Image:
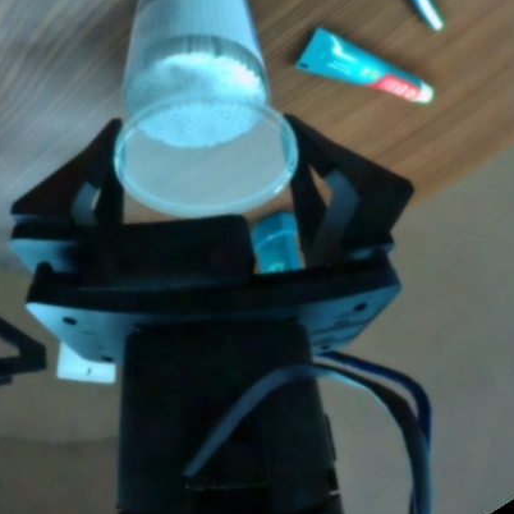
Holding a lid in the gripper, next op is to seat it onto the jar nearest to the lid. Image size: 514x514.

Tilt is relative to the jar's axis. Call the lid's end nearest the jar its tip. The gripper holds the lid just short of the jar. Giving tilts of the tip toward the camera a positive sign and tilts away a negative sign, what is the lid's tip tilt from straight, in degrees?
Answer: -6°
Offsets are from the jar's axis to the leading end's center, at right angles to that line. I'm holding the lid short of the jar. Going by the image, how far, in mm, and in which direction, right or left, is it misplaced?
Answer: 3 mm, right
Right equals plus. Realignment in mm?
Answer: -3 mm
